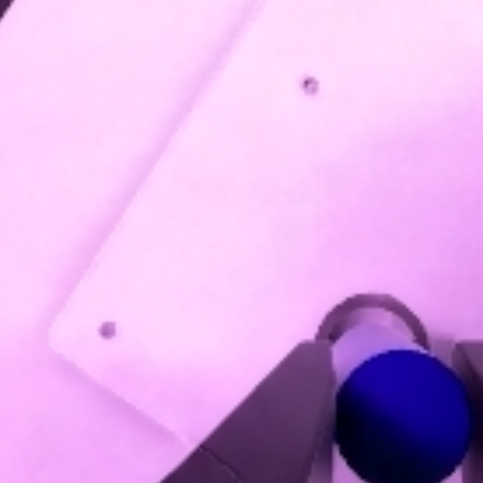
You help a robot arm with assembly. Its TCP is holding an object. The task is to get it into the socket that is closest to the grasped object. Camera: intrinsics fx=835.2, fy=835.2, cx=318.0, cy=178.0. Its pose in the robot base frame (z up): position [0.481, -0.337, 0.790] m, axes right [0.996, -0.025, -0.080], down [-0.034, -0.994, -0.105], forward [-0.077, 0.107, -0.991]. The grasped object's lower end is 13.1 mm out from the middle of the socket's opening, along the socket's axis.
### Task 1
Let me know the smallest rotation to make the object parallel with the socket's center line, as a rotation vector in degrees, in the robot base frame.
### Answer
[0, -5, 0]
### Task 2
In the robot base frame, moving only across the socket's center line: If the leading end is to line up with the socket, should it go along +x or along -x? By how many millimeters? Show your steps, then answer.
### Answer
Move right ≈ -0.6 mm, along [1.00, -0.03, 0.00]
Move down in the image ≈ -1.6 mm, along [-0.03, -1.00, 0.00]
x: -0.6 × 1.0 + -1.6 × -0.03 = -0.6 mm
So: 0.6 mm -x
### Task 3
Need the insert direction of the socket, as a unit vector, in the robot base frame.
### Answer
[0.00, 0.00, -1.00]
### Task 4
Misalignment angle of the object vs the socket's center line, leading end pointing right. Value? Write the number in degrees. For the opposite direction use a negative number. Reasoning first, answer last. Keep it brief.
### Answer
Leading end at [373, 370]
30 mm back along its center line: [388, 396]
If it were straight, that would be at [369, 397]
The difference has a component of 18.9 px right
At about 7.36 px/mm, that's 18.9 / 7.36 = 2.6 mm
Its tail end leans asin(2.6 / 30) = 5° that way, so its leading end points left
So: -5
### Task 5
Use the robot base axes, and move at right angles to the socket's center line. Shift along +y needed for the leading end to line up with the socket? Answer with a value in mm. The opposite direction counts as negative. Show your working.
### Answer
Move right ≈ -0.6 mm, along [1.00, -0.03, 0.00]
Move down in the image ≈ -1.6 mm, along [-0.03, -1.00, 0.00]
y: -0.6 × -0.03 + -1.6 × -1.0 = 1.6 mm
So: +1.6
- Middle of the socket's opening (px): [371, 353]
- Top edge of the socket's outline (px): [370, 306]
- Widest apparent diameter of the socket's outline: 93 px
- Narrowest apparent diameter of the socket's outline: 89 px
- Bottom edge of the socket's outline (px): [371, 400]
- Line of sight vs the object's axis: 8 degrees
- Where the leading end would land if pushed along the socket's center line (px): [374, 361]
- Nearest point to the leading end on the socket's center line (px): [369, 360]
